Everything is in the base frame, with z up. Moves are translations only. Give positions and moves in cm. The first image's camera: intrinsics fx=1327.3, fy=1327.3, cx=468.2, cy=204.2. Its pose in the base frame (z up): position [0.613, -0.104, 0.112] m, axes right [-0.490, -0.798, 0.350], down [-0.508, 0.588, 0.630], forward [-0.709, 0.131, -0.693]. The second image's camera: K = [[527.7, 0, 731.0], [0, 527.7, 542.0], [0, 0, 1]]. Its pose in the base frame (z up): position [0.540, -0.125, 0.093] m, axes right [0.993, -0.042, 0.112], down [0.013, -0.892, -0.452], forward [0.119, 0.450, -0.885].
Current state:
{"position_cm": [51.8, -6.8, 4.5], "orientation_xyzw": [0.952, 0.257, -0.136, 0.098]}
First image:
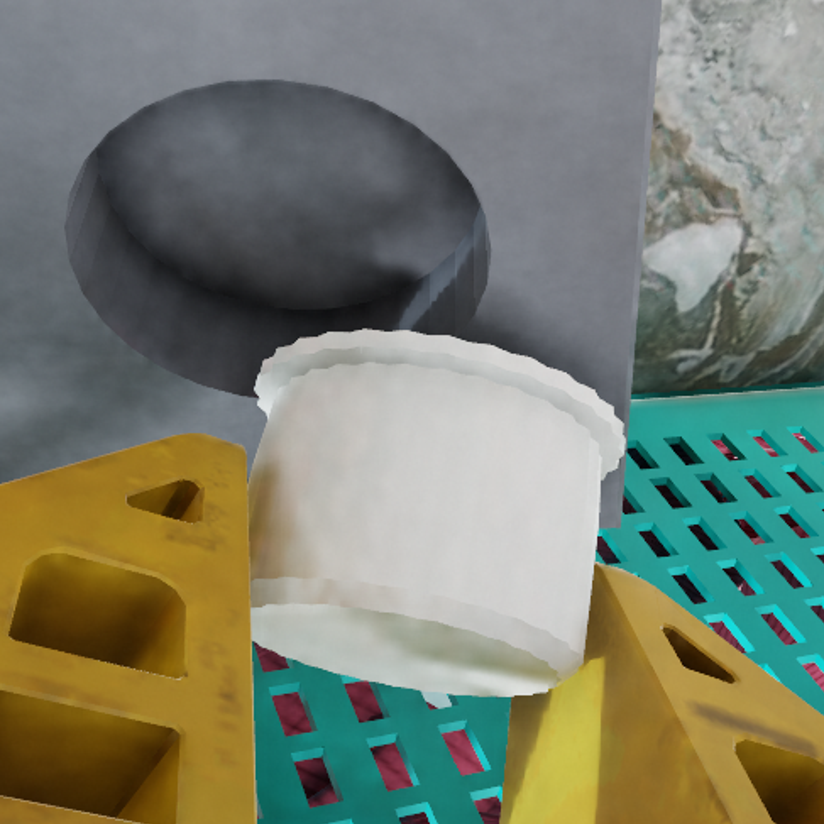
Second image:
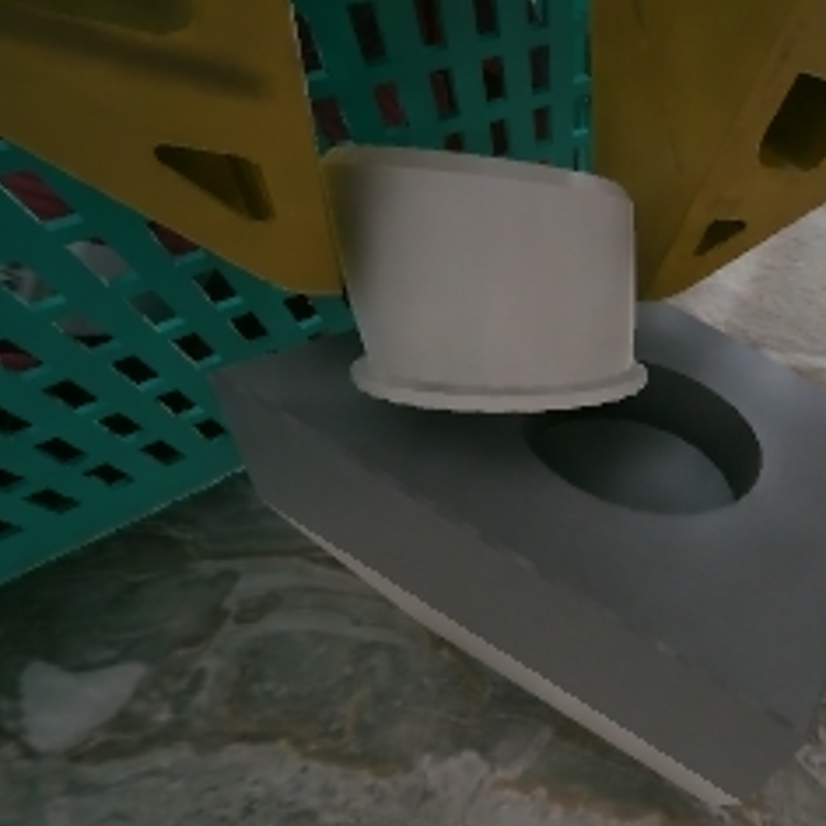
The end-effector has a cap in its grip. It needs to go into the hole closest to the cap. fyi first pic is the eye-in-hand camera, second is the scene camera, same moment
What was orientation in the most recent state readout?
[0.952, 0.257, -0.136, 0.098]

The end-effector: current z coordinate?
4.5 cm
